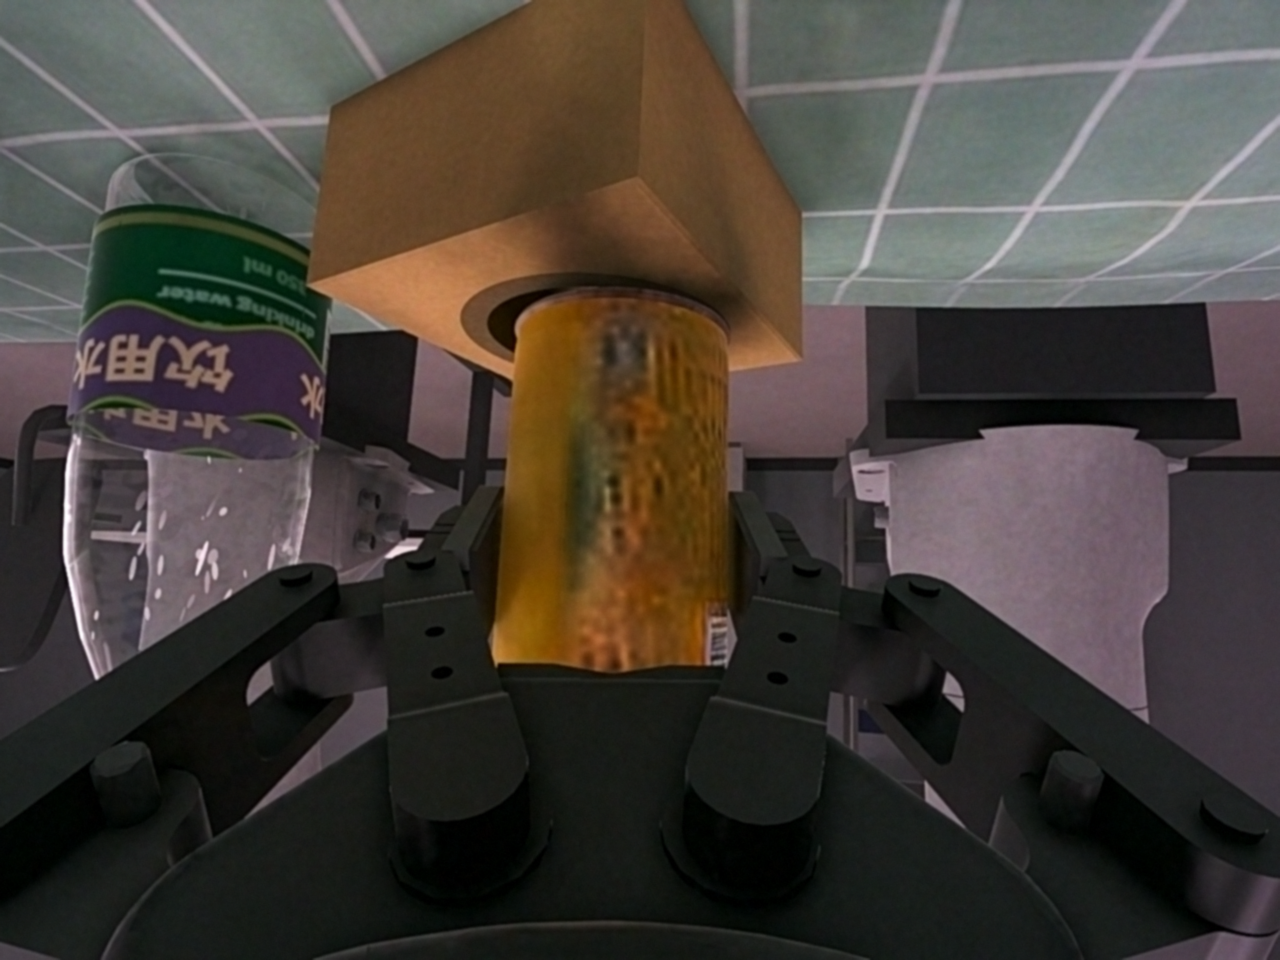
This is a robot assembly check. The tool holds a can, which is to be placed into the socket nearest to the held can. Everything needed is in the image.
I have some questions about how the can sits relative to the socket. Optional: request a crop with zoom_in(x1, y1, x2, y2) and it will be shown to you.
zoom_in(250, 160, 880, 790)
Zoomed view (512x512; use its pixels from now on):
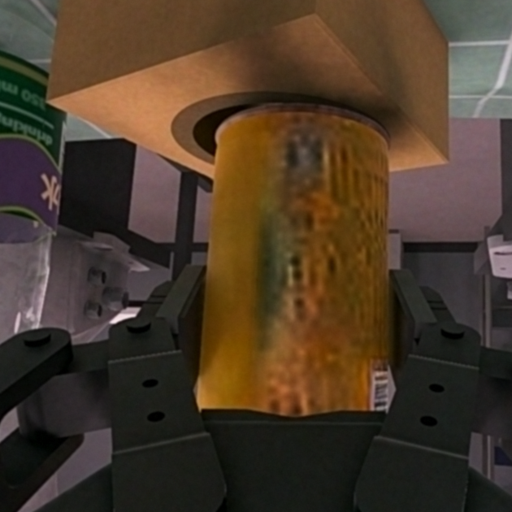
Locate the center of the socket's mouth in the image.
(282, 143)
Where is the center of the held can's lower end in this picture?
(303, 142)
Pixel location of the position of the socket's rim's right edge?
(368, 149)
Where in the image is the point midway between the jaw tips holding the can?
(298, 303)
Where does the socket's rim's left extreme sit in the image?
(193, 138)
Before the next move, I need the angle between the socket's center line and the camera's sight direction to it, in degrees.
68
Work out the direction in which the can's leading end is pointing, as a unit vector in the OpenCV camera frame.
[0.03, -0.98, 0.18]
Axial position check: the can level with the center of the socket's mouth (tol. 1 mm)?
no
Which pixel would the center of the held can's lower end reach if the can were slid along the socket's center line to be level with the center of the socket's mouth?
(303, 132)
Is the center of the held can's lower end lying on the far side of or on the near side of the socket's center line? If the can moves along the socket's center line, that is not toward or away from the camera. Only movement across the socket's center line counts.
near side
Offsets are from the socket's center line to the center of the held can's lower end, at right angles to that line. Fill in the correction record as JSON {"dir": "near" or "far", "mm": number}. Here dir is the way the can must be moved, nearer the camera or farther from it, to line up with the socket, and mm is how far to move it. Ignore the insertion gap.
{"dir": "far", "mm": 9.3}
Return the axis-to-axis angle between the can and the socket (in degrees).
0
